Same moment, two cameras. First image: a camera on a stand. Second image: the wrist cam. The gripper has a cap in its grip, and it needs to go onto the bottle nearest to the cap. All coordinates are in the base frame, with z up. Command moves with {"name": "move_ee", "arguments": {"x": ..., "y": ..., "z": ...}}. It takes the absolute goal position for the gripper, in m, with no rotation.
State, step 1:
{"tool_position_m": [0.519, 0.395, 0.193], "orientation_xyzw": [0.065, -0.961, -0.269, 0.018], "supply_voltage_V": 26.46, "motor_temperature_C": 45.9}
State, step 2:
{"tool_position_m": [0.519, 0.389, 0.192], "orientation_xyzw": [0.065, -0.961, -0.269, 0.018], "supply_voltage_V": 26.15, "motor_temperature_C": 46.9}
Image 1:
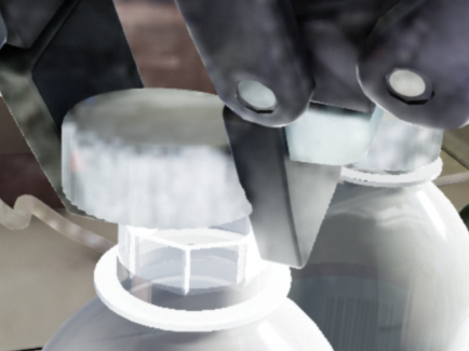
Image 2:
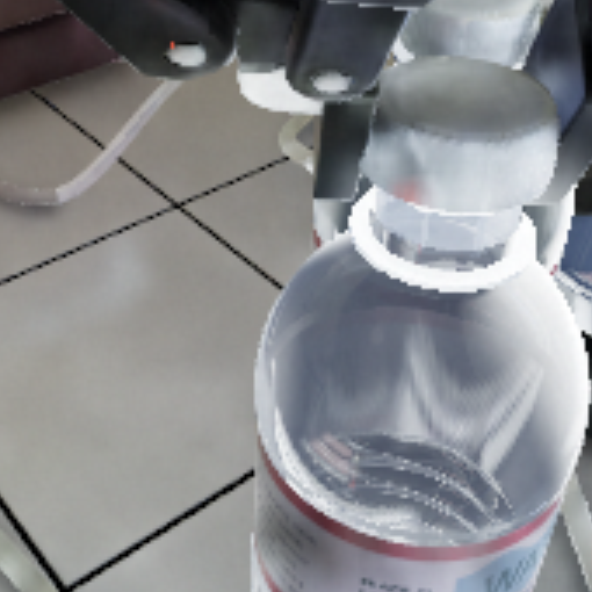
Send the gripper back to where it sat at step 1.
{"name": "move_ee", "arguments": {"x": 0.519, "y": 0.395, "z": 0.193}}
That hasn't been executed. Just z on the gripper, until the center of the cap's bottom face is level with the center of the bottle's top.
{"name": "move_ee", "arguments": {"x": 0.519, "y": 0.389, "z": 0.185}}
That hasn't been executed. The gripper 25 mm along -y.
{"name": "move_ee", "arguments": {"x": 0.519, "y": 0.364, "z": 0.192}}
